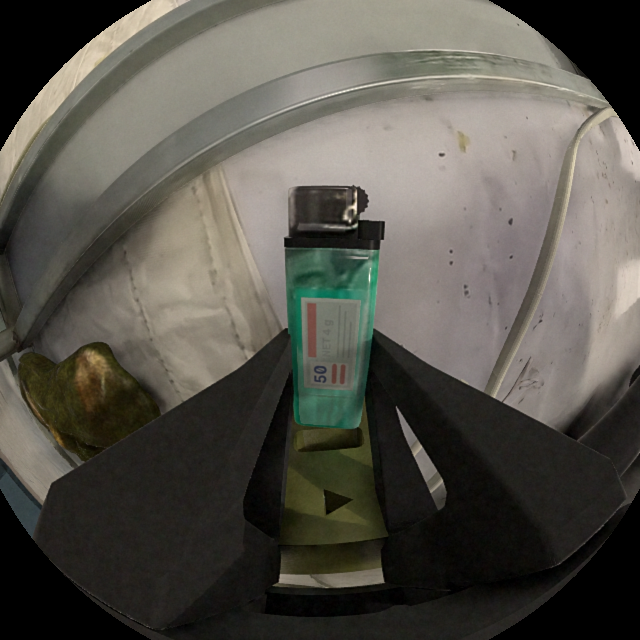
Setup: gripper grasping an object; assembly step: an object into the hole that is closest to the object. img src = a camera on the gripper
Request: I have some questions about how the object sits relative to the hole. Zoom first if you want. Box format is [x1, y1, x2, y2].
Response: [140, 100, 530, 490]
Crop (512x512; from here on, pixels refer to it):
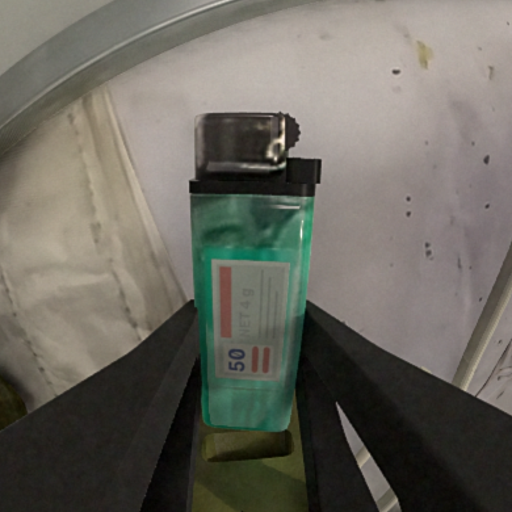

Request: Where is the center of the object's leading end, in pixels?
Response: (246, 418)

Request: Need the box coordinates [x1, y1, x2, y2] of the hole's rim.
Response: [201, 428, 294, 462]

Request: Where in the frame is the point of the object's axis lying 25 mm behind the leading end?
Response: (248, 349)

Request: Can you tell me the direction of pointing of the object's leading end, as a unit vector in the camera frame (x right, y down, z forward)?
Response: [0.00, 0.91, 0.41]

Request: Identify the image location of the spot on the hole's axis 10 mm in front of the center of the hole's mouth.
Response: (245, 419)

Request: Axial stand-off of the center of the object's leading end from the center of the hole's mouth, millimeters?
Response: 4.8 mm

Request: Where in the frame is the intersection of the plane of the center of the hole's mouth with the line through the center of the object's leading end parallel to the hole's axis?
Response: (247, 429)

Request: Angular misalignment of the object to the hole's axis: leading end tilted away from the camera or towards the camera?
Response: Away

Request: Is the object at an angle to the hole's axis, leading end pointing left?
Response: Yes

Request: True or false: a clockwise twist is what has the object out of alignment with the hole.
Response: True

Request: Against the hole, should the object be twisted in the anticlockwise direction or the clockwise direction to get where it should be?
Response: anticlockwise

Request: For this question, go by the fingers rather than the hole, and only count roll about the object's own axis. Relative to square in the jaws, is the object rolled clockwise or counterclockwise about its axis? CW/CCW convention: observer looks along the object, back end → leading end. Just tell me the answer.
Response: Clockwise

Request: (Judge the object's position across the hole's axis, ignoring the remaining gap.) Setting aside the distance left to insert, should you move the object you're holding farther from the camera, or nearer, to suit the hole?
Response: Nearer
